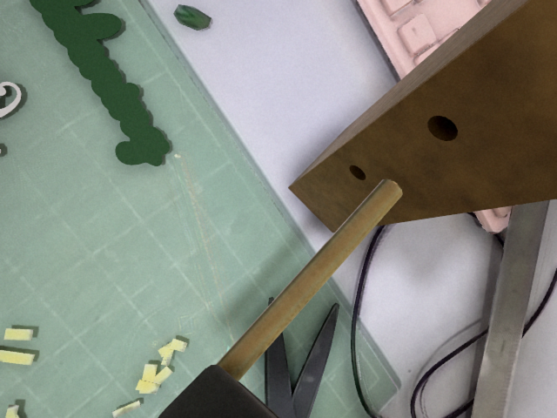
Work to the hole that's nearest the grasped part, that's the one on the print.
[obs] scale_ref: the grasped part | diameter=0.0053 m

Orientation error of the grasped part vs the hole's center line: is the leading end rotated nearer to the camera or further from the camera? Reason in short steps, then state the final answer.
Leading end at [393, 186]
30 mm back along its center line: [301, 289]
If it were straight, that would be at [303, 289]
The difference has a component of 1.3 px further from the camera
At about 0.58 px/mm, that's 1.3 / 0.58 = 2.2 mm
Its tail end leans asin(2.2 / 30) = 4° that way, so its leading end points nearer to the camera
Answer: nearer

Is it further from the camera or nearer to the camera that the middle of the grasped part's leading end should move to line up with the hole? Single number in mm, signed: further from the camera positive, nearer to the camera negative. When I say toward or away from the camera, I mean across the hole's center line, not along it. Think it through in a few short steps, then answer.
Leading end at [393, 186], hole at [442, 128]
Gap along the axis ≈ 16.3 mm
Pushed straight in, it lands at [435, 138]
Its miss has a component of 11.6 px further from the camera
Scale that way ≈ 3.11 px/mm
Offset = 11.6 / 3.11 = 3.7 mm
Answer: -3.7

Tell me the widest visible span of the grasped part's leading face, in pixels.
25 px

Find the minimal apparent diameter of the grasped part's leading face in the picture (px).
10 px

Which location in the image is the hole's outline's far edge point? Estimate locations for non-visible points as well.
[435, 136]

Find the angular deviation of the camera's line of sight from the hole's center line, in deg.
50°

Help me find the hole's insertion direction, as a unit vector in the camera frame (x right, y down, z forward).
[0.68, -0.70, 0.24]

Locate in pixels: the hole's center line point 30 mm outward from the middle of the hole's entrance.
[357, 225]

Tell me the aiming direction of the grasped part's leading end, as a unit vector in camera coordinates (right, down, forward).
[0.68, -0.71, 0.16]
